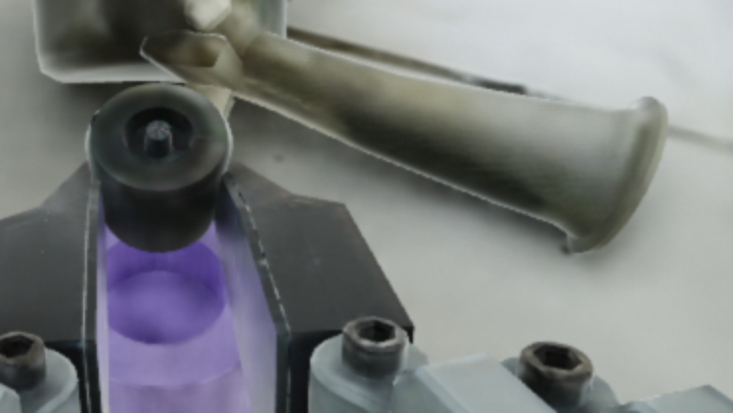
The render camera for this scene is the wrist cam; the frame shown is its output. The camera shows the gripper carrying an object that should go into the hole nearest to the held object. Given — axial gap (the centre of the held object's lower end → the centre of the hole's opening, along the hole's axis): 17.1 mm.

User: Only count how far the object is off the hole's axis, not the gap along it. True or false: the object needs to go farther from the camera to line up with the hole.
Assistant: False

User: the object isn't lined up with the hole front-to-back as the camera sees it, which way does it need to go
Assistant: forward, toward the camera

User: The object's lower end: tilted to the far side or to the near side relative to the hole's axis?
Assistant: far side

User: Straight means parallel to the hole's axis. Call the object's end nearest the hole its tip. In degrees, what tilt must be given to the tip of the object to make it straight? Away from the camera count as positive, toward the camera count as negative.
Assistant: -6.8°

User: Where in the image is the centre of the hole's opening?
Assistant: (158, 284)

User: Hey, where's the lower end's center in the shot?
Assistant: (158, 208)

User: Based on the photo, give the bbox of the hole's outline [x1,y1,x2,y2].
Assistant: [90, 230, 228, 344]

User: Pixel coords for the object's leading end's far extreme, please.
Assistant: (157, 162)

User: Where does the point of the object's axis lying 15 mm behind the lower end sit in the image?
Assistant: (158, 150)

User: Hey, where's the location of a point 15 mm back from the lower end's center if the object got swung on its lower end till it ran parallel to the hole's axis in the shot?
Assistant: (156, 141)

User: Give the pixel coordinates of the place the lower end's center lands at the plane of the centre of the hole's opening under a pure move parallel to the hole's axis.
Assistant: (159, 272)

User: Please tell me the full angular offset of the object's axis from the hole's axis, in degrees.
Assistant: 6.8
